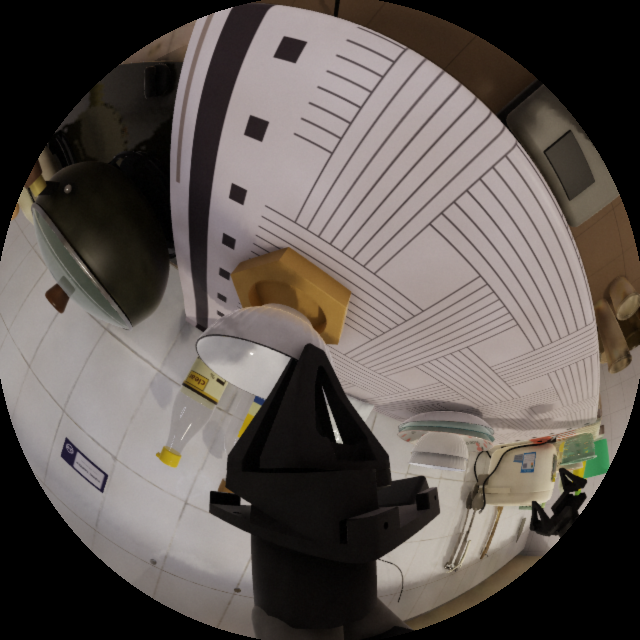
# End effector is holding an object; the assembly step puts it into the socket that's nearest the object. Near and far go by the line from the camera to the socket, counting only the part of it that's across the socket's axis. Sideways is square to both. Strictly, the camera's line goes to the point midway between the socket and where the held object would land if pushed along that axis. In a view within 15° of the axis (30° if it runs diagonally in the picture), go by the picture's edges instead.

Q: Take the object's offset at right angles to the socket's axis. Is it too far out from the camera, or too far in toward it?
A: Too far in toward the camera, 10 mm.
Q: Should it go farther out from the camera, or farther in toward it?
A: Farther out from the camera, 10 mm.
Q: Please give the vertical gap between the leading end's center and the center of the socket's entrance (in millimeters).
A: 18 mm
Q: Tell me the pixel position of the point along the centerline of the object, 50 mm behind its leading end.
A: [264, 373]
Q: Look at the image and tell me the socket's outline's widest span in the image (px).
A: 85 px
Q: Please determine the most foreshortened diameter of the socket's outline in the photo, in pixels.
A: 45 px
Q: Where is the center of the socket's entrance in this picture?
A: [285, 311]
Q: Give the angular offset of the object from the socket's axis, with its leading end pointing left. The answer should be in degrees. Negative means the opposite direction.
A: 4.2
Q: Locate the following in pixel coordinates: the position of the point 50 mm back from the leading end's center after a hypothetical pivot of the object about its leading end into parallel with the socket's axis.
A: [259, 373]
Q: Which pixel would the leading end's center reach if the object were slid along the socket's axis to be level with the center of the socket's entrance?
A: [291, 309]
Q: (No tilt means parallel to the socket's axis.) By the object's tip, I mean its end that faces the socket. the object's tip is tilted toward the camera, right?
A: no
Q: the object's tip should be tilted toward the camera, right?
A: yes
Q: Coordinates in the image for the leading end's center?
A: [283, 324]
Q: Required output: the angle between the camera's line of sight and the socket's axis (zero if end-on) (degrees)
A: 59.2 degrees
